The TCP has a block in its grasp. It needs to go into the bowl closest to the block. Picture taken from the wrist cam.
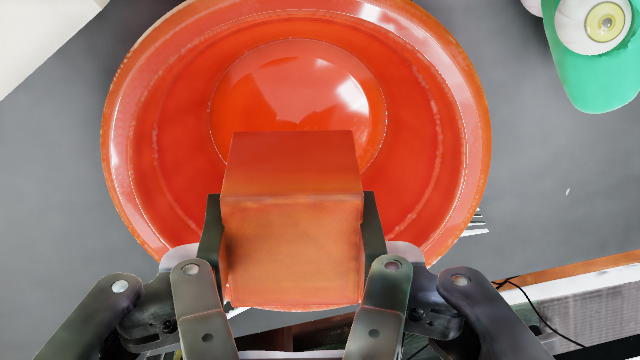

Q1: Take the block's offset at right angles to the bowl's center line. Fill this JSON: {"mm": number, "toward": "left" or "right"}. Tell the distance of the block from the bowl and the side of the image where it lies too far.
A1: {"mm": 1.9, "toward": "left"}
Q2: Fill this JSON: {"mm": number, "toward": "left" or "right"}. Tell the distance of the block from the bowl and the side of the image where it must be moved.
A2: {"mm": 1.9, "toward": "right"}
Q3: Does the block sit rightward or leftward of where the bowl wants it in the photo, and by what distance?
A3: Leftward, 1.9 mm
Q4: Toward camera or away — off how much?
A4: 13.3 mm toward the camera.
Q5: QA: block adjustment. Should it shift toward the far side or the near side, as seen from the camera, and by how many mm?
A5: Far side, 13.3 mm
